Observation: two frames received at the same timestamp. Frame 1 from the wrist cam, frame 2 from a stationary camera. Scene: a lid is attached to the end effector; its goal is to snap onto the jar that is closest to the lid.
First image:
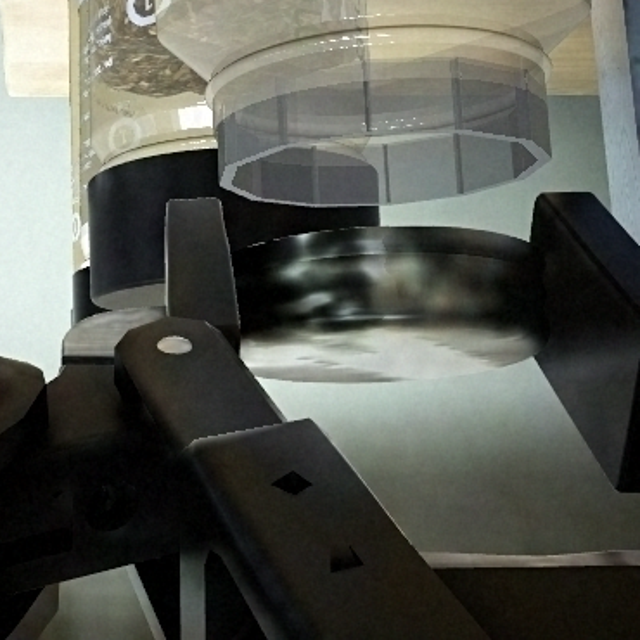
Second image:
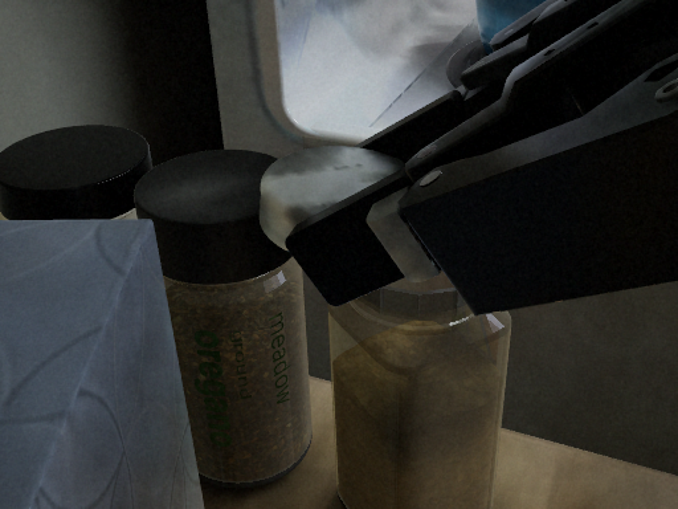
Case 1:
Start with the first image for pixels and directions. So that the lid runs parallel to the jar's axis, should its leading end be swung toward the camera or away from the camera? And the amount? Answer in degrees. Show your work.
If it were straight, the lid would be seen about 81° from end-on
It's seen about 76° from end-on
Its rear end leans 81 - 76 = 5° toward the camera, so its leading end points away from the camera
Answer: toward, 5 degrees
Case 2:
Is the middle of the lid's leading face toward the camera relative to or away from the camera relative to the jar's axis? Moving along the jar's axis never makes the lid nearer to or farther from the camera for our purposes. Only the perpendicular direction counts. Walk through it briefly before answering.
The first image: leading end at x=370, y=271, jar at x=378, y=173
The second image: leading end at x=342, y=218, jar at x=419, y=253
Let g be the gap along the axis, d the offset away from the first image's camera, and s the offset to the right in the first image
s ≈ -1.7 mm
In the first image it looks 13.0 mm out along the axis: 0.97 g + 0.23 d = 13.0
In the second image it looks -20.8 mm across the axis (right is positive): -1.0 d - 0.04 s = -20.8
Solving: g = 8.5 mm, d = 20.9 mm
Answer: away
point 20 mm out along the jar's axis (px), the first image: x=389, y=341
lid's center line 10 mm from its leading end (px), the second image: x=344, y=185
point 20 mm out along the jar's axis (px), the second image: x=421, y=186
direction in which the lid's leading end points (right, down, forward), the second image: [-0.06, 0.83, 0.55]
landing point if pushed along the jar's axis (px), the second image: x=342, y=245
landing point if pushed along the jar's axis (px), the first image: x=366, y=209
